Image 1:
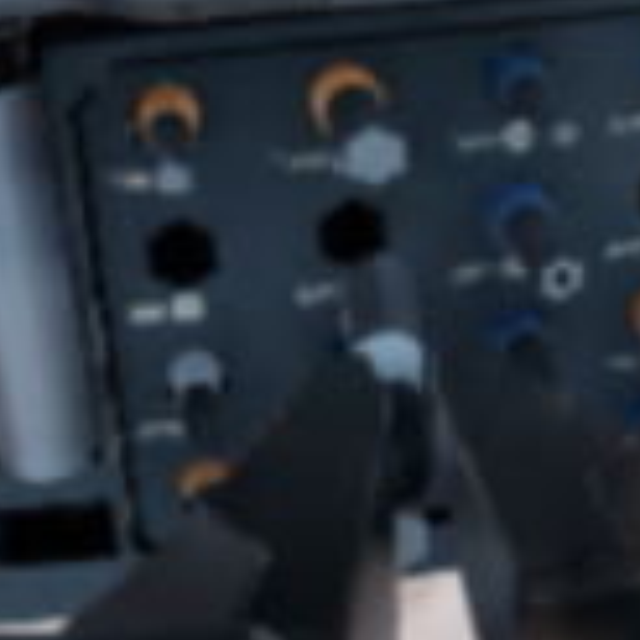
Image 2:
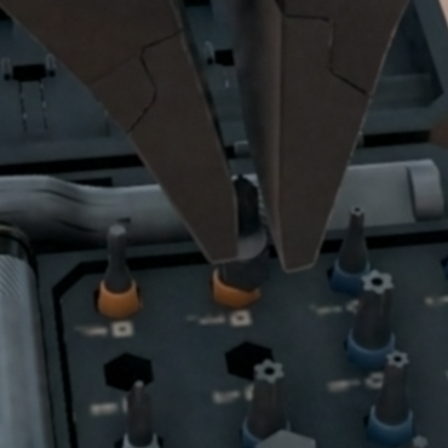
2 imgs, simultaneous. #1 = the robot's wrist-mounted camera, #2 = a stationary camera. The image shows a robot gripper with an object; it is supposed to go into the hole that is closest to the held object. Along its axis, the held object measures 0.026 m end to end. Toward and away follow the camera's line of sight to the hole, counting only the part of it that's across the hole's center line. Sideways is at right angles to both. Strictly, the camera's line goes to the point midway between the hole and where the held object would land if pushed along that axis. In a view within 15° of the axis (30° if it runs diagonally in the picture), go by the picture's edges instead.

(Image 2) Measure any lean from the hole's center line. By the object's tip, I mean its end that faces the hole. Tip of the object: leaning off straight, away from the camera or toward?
Away
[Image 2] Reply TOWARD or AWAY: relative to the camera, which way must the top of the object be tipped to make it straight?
AWAY
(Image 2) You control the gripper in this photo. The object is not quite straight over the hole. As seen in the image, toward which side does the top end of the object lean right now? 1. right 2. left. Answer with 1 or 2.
2
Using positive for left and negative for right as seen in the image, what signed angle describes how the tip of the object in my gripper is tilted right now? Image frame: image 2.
-2°
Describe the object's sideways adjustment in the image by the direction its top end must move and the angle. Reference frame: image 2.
Right, 2°
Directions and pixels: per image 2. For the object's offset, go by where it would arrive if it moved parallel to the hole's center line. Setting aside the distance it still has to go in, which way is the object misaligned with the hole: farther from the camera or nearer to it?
Farther
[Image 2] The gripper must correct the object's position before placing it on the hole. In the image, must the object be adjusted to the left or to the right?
To the right
